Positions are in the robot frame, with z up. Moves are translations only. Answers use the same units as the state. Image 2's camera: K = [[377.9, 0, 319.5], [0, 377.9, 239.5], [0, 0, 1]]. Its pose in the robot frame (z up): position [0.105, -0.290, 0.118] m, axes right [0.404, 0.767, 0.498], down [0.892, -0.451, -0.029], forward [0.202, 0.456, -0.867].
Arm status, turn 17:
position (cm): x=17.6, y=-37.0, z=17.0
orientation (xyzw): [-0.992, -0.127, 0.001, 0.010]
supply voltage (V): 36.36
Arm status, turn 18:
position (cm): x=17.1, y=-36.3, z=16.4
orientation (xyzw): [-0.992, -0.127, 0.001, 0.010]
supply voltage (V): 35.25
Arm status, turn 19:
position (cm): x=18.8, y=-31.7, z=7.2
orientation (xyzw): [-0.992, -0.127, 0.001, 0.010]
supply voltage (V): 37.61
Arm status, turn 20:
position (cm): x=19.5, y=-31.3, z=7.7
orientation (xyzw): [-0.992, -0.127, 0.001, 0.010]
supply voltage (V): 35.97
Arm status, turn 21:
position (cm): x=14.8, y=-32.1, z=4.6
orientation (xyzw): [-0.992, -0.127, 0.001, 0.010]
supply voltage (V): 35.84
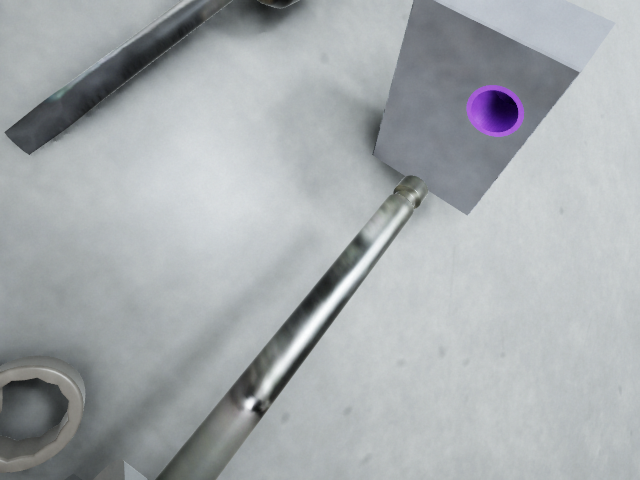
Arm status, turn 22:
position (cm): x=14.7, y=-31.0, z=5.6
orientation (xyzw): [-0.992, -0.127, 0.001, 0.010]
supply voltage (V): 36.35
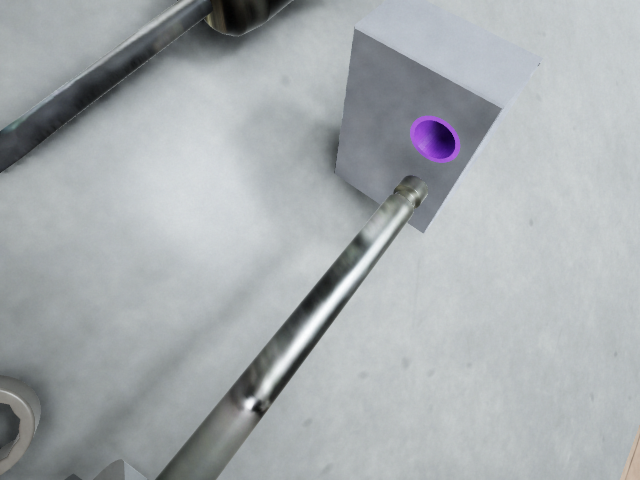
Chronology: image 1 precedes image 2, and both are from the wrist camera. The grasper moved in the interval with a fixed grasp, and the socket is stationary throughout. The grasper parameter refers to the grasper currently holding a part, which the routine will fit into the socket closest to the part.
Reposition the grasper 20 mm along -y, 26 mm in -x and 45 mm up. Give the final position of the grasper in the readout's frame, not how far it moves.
x=12.1, y=-33.0, z=10.1

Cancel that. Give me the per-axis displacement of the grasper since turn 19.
x=-4.1, y=0.7, z=-1.6
